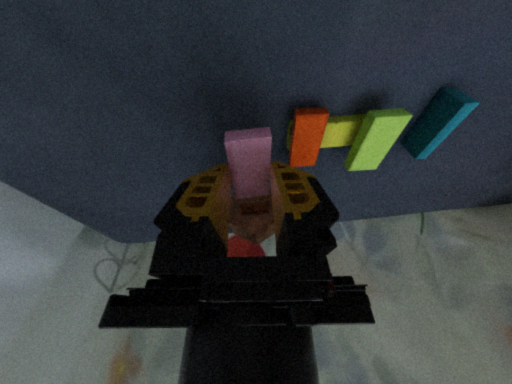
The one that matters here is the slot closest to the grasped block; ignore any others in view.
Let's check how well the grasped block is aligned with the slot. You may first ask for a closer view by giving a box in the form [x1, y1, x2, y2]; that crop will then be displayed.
[200, 120, 320, 240]
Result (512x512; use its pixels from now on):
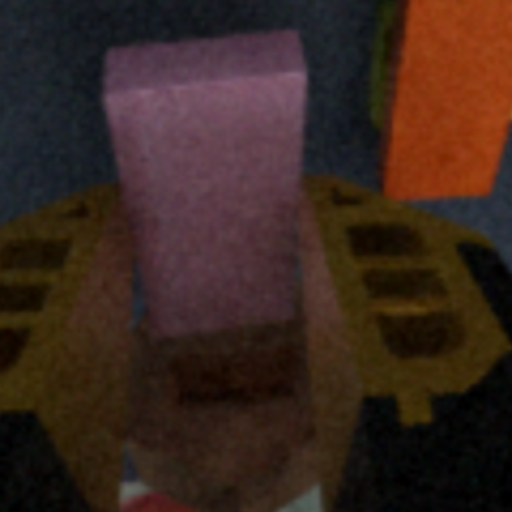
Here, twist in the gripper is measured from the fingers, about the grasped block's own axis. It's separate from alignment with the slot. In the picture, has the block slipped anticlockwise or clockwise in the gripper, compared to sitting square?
anticlockwise
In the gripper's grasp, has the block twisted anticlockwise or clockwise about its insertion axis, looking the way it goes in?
Anticlockwise
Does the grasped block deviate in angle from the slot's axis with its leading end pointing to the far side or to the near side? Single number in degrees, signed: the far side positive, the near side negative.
-1
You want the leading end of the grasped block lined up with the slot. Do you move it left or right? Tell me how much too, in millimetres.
0.3 mm right
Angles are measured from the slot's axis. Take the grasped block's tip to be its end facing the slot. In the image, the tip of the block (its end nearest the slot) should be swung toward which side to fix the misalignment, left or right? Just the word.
right
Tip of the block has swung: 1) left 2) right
1
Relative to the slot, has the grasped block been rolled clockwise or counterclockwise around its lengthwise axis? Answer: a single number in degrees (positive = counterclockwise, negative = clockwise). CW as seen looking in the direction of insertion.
5
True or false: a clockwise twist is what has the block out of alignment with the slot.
False
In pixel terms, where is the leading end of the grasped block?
[222, 309]
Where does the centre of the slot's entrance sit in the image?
[231, 376]
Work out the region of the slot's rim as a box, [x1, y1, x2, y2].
[165, 347, 300, 406]
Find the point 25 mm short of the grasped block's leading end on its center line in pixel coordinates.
[216, 230]
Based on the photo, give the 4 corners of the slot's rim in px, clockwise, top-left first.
[165, 356], [294, 347], [300, 396], [165, 406]
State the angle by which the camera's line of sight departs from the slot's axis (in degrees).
32
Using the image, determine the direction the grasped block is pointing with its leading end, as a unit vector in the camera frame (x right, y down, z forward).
[0.03, 0.61, 0.79]
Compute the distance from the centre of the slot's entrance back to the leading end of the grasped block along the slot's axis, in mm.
27.0
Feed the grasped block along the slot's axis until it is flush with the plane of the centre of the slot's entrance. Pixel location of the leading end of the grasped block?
[230, 374]
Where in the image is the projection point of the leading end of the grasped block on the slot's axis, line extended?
[223, 311]
